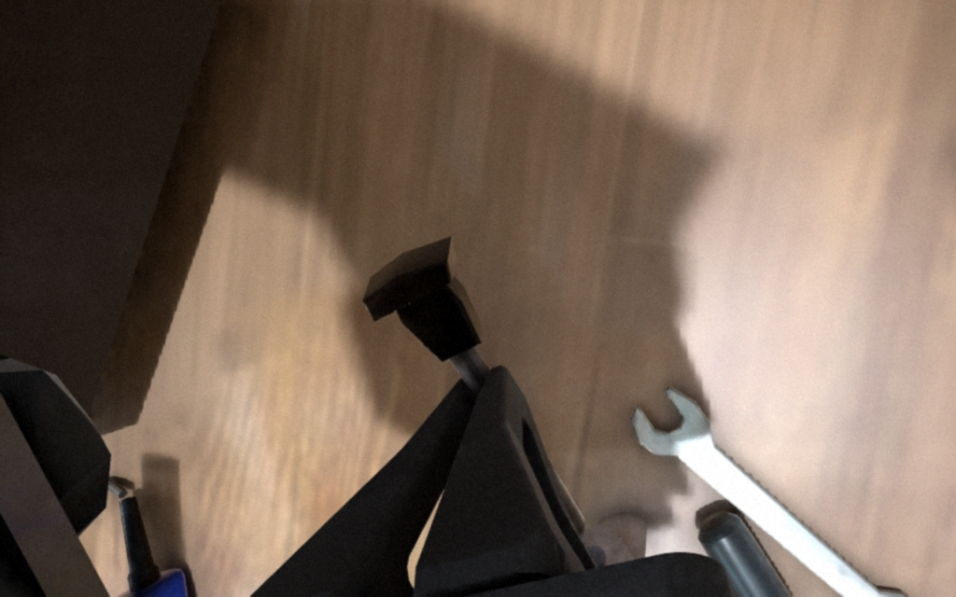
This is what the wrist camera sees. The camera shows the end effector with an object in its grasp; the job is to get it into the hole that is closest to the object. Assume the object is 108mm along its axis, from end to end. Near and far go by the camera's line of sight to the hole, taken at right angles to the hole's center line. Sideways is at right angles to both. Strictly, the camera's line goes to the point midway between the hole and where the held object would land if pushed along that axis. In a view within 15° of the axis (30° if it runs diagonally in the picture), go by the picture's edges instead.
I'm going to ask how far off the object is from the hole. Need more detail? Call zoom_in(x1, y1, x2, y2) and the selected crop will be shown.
zoom_in(540, 497, 640, 597)
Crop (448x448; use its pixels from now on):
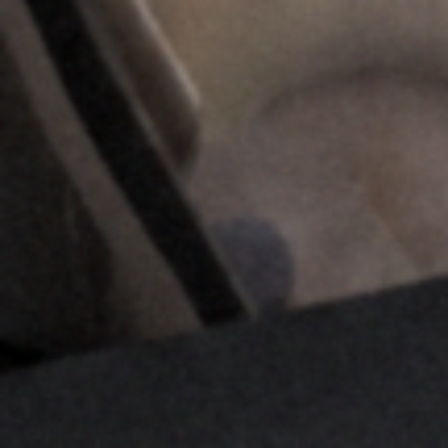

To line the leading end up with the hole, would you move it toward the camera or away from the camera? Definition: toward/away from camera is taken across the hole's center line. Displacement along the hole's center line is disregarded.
Away

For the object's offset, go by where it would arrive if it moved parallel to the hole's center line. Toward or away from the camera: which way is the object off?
Toward the camera

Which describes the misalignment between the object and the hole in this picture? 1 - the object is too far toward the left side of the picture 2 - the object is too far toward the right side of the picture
2
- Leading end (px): (182, 164)
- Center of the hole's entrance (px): (235, 276)

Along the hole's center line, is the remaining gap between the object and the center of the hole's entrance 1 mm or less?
No
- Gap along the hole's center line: 17 mm
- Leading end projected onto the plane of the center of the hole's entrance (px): (269, 286)
